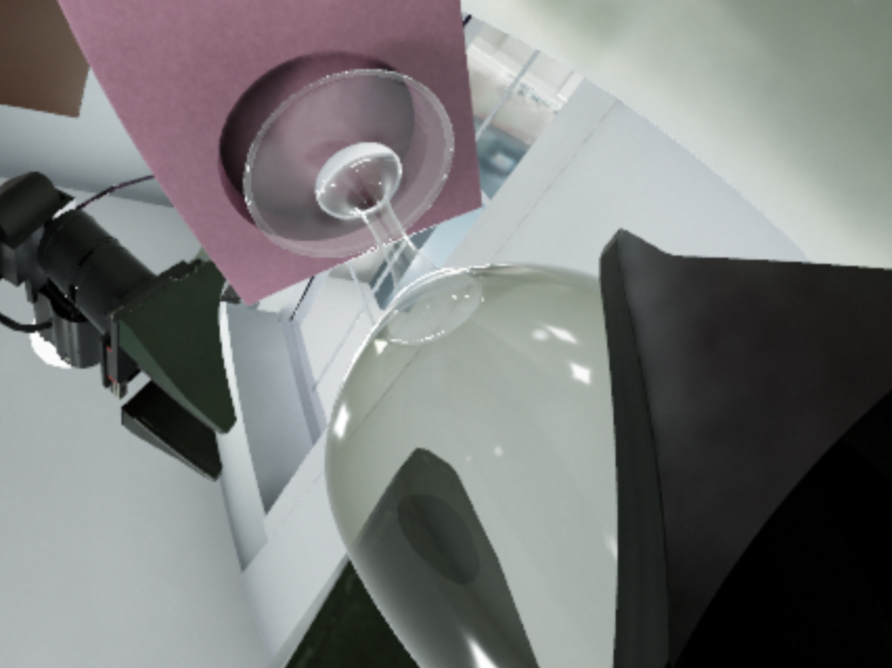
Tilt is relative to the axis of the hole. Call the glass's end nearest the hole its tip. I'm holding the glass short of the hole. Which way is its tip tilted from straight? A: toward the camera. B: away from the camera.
A
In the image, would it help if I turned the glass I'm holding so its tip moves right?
Yes
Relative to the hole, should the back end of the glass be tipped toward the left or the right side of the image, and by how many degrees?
Toward the left side, 3 degrees
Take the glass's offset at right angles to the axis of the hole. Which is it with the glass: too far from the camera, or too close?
Too far from the camera, 3 mm.
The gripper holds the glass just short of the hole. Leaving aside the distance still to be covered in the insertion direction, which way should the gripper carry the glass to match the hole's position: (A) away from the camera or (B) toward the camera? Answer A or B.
B
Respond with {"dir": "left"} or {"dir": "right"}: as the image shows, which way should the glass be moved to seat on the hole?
{"dir": "left"}
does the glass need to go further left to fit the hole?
yes
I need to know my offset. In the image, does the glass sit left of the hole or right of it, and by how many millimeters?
Right of it, 5 mm
